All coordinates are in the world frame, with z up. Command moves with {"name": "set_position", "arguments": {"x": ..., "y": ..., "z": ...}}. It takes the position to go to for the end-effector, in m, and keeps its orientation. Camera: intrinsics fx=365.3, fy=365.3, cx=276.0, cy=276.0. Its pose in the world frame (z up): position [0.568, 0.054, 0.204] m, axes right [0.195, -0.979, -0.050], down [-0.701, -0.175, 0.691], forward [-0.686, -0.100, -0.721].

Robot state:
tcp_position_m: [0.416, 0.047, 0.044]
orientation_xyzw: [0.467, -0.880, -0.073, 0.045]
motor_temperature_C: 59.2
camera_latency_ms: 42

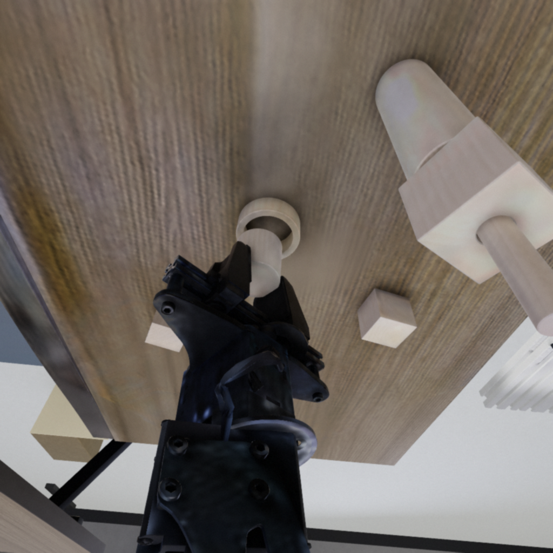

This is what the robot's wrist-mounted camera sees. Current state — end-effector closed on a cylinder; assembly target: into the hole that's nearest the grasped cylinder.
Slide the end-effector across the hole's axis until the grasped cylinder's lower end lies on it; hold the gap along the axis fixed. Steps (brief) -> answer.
Now at [0.416, 0.047, 0.044]
Move by [0.002, -0.005, 0.000]
x: 0.416 + 0.002 = 0.418
y: 0.047 - 0.005 = 0.042
z: 0.044 + 0.000 = 0.044
=> {"name": "set_position", "arguments": {"x": 0.418, "y": 0.042, "z": 0.044}}
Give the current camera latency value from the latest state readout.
42 ms
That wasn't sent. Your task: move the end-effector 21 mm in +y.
{"name": "set_position", "arguments": {"x": 0.416, "y": 0.068, "z": 0.044}}
